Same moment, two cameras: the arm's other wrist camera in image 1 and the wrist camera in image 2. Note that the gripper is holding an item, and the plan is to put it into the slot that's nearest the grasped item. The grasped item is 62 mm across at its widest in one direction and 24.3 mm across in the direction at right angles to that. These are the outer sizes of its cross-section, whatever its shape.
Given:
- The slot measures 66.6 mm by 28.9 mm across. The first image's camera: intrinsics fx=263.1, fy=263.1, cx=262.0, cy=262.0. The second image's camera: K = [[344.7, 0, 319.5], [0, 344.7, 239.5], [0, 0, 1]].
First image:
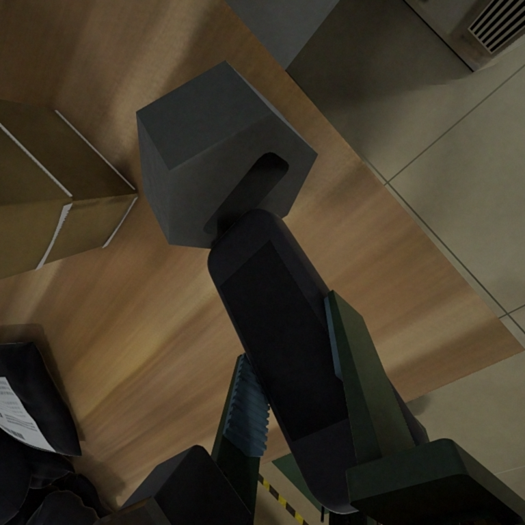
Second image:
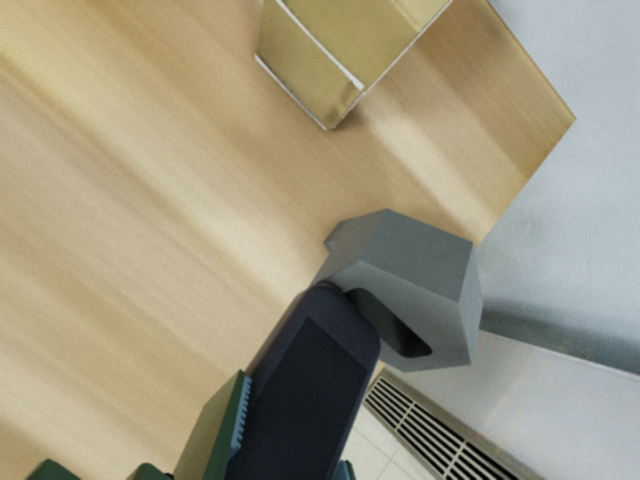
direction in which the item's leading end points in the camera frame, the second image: [0.44, -0.61, 0.67]
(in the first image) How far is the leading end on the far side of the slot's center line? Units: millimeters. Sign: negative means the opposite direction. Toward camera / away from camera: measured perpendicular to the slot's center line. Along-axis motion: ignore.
20
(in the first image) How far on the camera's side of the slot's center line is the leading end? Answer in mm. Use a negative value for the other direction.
-20
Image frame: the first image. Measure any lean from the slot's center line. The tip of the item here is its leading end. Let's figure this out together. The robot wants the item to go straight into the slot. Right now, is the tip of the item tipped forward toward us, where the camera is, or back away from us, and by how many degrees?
Back away from us, 2 degrees.
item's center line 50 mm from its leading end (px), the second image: (310, 377)
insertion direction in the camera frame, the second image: [0.44, -0.64, 0.63]
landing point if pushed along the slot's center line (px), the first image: (233, 227)
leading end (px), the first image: (236, 231)
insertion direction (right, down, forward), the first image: [-0.50, -0.78, 0.38]
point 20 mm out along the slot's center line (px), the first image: (260, 222)
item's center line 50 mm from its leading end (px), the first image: (269, 291)
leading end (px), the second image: (345, 309)
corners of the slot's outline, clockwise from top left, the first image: (267, 147), (292, 166), (229, 237), (198, 232)
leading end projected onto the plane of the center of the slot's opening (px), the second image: (348, 305)
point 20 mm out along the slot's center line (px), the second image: (374, 351)
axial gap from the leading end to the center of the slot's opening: 4 mm
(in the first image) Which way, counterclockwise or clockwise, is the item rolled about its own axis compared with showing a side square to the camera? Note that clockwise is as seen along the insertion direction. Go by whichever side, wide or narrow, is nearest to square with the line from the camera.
counterclockwise
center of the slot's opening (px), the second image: (384, 324)
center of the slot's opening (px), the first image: (245, 199)
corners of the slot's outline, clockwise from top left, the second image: (334, 297), (362, 284), (437, 353), (404, 359)
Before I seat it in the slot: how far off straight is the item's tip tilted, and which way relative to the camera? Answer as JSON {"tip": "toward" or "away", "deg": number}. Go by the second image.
{"tip": "away", "deg": 3}
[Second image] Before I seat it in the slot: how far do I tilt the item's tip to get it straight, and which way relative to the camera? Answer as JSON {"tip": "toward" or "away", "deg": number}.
{"tip": "toward", "deg": 3}
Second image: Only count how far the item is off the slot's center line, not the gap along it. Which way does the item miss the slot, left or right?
left
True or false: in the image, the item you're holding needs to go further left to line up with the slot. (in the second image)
False
